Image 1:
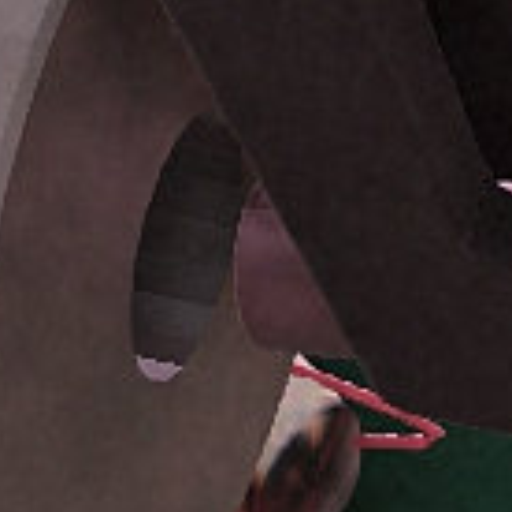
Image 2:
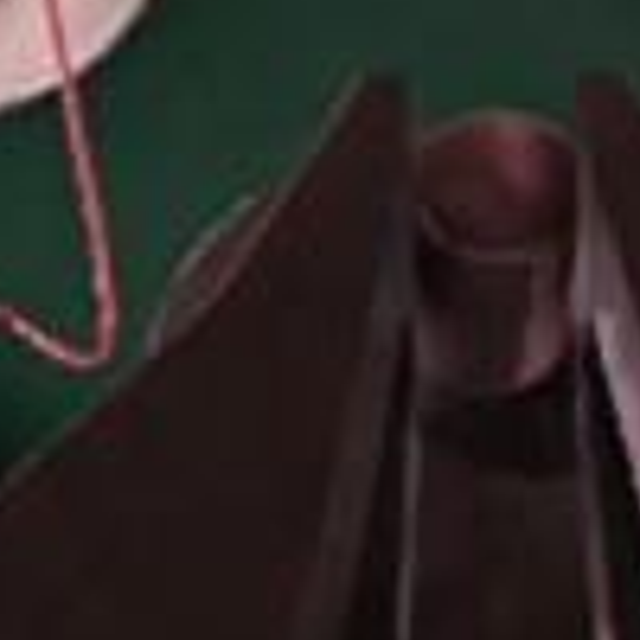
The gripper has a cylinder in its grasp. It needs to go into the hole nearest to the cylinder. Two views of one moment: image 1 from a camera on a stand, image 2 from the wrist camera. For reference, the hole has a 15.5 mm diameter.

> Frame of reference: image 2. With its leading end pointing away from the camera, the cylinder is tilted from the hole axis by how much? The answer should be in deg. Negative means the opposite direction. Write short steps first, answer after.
If it were straight, the cylinder would be seen about 38° from end-on
It's seen about 30° from end-on
Its rear end leans 38 - 30 = 8° nearer to the camera, so its leading end points further from the camera
=> +8
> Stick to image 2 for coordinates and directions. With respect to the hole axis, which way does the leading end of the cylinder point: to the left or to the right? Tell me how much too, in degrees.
0 degrees
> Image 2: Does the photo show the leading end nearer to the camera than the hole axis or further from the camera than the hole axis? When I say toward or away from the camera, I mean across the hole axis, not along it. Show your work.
Image 2: leading end at [485, 329], hole at [529, 386]
Image 1: leading end at [267, 255], hole at [189, 244]
Let g be the gap along the axis, d the offset away from image 2's camera, and s the offset to the right in image 2
s ≈ -3.5 mm
In image 2 it looks 3.5 mm out along the axis: 0.6 g + 0.8 d + 0.02 s = 3.5
In image 1 it looks 4.4 mm out along the axis: 0.94 g + 0.19 d - 0.27 s = 4.4
Solving: g = 3.3 mm, d = 2.0 mm
=> further
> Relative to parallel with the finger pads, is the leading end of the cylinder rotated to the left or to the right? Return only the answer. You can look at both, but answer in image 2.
left
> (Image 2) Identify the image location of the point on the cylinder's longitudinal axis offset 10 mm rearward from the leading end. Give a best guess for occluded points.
[494, 252]
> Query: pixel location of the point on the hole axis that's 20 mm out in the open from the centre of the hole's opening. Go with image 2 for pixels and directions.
[560, 195]
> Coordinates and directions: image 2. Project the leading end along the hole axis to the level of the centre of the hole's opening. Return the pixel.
[481, 357]
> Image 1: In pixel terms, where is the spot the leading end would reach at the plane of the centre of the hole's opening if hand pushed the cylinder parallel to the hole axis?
[213, 243]
